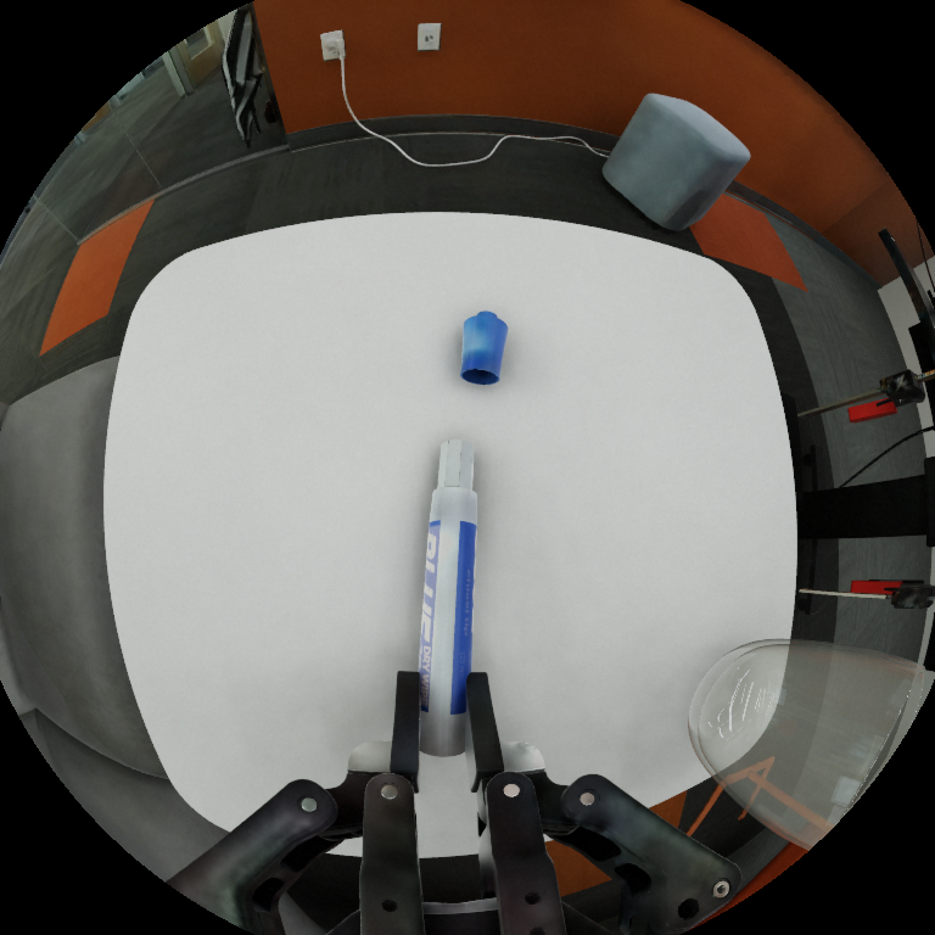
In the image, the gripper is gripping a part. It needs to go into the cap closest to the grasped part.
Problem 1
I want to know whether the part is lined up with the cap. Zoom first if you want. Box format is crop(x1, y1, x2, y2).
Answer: crop(340, 360, 590, 610)
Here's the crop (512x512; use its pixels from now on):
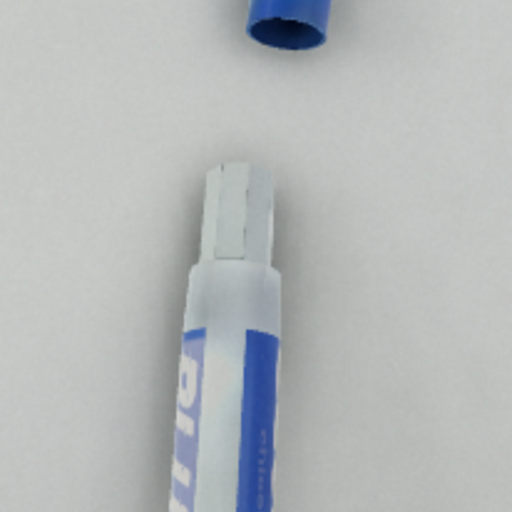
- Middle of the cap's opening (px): (286, 34)
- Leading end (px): (241, 177)
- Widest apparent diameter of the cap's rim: 74 px
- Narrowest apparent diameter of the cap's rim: 29 px
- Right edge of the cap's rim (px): (323, 39)
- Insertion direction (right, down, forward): [0.12, -0.98, 0.15]
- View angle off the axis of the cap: 66.6°
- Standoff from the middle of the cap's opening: 28 mm
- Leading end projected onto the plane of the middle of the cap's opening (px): (259, 37)
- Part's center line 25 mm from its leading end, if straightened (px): (224, 311)
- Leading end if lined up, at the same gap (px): (269, 177)
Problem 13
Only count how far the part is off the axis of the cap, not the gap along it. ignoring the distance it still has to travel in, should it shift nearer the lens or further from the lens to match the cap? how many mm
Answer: nearer the lens, 3 mm
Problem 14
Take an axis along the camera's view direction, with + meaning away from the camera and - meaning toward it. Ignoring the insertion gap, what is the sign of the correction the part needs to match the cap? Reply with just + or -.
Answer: -
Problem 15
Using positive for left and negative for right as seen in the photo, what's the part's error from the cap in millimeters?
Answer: +5 mm
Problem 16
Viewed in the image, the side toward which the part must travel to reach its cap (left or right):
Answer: Right
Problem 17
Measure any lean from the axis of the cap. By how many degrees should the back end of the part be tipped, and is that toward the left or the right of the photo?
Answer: 3.4°, toward the left.
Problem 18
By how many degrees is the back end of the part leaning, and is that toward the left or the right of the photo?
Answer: 3.4°, toward the right.
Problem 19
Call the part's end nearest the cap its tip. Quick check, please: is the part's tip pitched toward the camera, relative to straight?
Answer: No
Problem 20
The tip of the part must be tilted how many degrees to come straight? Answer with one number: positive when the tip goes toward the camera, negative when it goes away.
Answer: +14.0°
